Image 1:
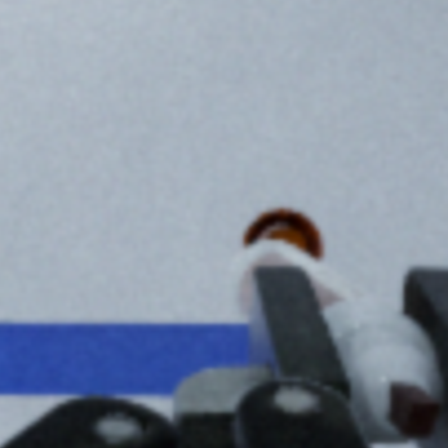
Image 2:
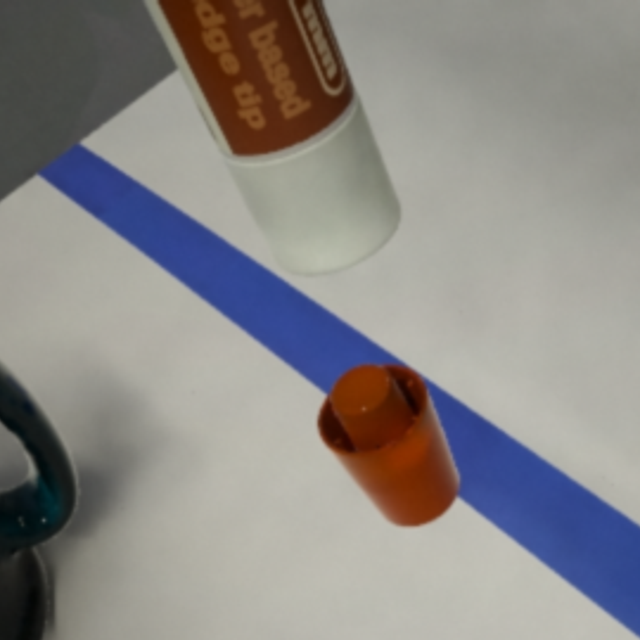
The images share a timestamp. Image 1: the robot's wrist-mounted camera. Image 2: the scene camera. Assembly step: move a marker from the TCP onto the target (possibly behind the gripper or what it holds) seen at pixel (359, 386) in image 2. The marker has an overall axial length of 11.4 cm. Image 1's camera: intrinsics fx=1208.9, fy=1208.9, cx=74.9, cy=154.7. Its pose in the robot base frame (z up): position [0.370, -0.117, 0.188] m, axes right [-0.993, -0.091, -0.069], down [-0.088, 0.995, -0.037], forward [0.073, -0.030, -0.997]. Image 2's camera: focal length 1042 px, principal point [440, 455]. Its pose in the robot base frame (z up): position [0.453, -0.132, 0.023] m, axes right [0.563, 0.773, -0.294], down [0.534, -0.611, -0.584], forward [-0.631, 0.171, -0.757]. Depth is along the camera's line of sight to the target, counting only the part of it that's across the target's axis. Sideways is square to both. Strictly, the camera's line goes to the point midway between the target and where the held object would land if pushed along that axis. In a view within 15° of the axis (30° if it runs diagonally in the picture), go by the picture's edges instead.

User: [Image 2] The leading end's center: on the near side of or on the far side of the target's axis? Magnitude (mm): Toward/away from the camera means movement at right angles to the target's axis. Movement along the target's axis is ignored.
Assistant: near side, 3.8 mm
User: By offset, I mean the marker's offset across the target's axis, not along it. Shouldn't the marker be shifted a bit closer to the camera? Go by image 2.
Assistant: No
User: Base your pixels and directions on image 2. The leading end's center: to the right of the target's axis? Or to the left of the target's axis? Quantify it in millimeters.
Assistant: right, 7.2 mm
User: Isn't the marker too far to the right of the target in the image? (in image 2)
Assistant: Yes
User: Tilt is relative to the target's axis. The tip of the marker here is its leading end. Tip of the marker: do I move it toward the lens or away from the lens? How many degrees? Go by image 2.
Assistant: Away from the lens, 4°
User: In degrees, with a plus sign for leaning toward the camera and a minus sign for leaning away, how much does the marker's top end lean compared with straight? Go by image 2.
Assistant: -4°
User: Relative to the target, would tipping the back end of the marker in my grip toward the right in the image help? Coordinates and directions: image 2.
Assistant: No
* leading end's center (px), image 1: [271, 283]
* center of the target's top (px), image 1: [285, 249]
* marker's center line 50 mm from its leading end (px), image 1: [316, 324]
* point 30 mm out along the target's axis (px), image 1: [301, 255]
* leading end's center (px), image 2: [336, 232]
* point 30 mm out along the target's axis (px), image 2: [277, 239]
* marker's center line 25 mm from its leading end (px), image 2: [257, 50]
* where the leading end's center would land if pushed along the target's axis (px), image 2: [410, 380]
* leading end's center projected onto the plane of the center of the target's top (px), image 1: [258, 274]
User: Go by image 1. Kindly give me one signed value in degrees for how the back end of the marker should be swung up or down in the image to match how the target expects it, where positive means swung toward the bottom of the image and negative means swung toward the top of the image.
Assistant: -4°
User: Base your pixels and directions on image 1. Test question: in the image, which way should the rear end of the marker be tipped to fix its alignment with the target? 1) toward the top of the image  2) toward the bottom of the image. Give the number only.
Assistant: 1
